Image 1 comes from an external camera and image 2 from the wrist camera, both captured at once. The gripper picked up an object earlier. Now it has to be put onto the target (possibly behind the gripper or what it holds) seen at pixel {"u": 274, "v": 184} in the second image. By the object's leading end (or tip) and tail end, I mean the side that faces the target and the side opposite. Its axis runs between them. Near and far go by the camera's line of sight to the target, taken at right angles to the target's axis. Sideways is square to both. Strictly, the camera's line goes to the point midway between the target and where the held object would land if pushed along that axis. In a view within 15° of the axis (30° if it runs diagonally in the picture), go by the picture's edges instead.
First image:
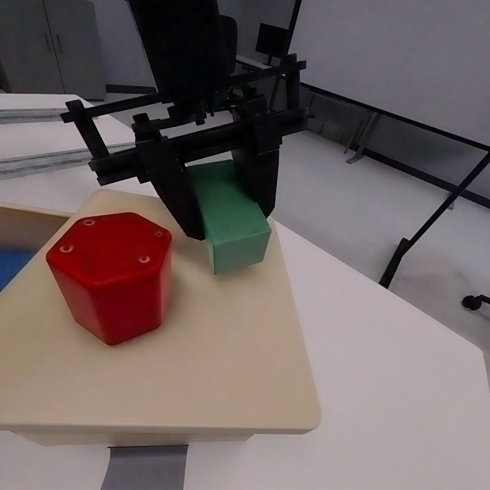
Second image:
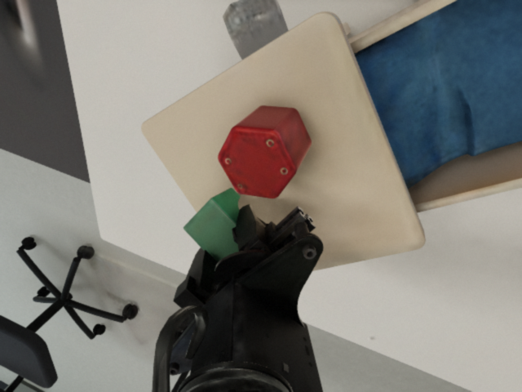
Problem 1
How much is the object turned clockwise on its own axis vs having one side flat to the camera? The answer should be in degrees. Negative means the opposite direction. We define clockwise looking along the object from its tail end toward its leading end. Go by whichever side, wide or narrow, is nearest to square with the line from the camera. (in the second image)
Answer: 4
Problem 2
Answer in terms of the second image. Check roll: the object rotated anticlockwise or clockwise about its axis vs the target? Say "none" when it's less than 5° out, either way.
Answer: Anticlockwise
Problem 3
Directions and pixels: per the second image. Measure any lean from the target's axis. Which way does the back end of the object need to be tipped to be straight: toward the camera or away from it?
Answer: The back end needs to be tipped away from the camera.
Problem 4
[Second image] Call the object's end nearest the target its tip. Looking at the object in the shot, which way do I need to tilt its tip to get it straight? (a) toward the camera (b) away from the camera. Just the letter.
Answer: a
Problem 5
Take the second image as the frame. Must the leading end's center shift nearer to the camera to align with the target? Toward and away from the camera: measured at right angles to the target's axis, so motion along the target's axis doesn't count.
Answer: Yes
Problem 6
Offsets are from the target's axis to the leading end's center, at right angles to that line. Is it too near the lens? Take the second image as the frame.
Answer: No
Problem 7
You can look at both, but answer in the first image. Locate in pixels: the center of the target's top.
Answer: (175, 268)
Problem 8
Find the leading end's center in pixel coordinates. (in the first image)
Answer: (223, 230)
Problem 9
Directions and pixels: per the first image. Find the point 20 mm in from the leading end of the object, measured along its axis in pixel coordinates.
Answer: (223, 207)
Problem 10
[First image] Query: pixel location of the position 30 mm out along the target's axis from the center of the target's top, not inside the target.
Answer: (177, 229)
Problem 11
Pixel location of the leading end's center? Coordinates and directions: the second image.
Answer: (248, 232)
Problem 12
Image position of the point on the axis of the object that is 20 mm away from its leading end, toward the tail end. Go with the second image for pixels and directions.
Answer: (237, 243)
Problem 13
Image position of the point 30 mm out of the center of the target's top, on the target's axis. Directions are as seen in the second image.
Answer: (260, 207)
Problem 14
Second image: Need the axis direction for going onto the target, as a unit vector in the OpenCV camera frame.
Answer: [0.32, -0.49, 0.81]
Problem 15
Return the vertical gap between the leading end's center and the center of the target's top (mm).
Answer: 19
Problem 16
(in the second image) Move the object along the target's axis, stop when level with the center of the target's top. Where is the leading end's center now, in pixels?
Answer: (257, 216)
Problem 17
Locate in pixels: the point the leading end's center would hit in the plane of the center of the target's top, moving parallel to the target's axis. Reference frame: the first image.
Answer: (218, 252)
